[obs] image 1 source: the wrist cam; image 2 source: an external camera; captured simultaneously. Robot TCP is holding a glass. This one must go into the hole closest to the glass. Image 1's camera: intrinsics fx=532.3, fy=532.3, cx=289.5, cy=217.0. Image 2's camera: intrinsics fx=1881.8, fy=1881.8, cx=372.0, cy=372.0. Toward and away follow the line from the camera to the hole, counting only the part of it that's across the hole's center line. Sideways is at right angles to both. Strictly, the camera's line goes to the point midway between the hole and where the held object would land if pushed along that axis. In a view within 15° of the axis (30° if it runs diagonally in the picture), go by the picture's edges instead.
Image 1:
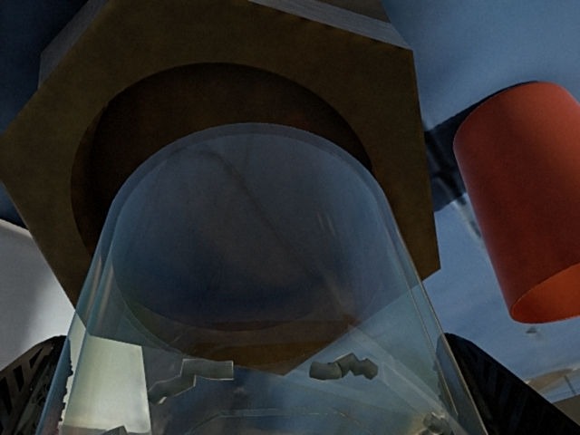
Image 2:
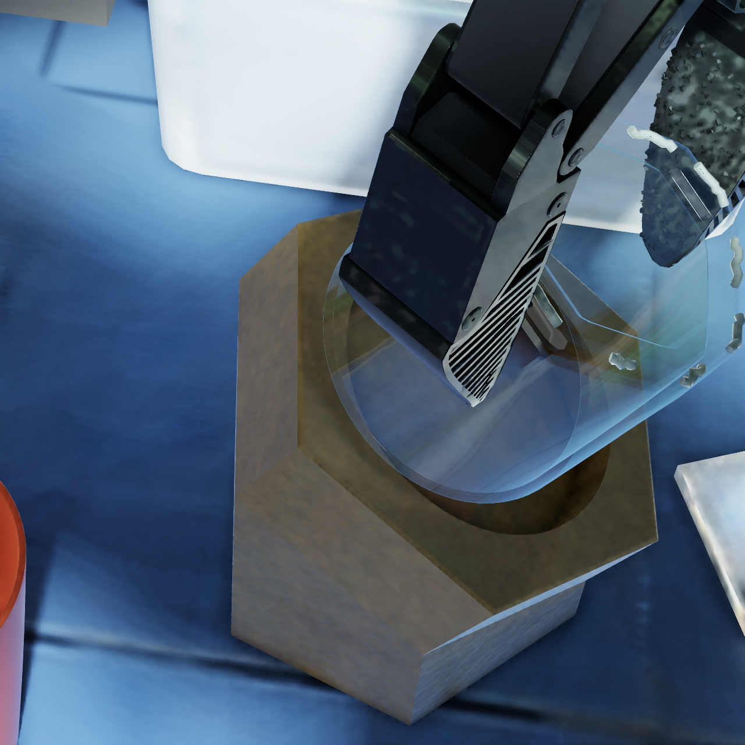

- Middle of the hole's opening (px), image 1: [225, 216]
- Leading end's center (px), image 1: [253, 263]
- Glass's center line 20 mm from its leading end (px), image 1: [256, 313]
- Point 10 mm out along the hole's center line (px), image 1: [221, 237]
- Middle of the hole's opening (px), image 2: [483, 384]
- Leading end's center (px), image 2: [459, 354]
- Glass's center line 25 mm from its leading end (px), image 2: [517, 316]
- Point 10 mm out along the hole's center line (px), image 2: [507, 367]
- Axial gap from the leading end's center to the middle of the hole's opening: 7.1 mm
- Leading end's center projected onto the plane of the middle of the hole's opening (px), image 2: [443, 367]
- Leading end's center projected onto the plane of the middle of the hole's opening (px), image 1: [254, 247]

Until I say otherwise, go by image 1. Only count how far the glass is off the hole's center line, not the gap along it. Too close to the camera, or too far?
Too far.

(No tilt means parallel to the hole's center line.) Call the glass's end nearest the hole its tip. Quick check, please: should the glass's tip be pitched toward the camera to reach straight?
Yes

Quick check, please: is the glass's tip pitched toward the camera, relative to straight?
No

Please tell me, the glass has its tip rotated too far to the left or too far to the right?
Too far to the left.

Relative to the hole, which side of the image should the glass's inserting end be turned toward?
Right

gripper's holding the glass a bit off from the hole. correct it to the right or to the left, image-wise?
to the left

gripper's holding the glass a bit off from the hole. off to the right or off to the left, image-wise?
to the right

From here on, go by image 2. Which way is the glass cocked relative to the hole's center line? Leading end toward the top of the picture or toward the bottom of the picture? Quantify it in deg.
2° up
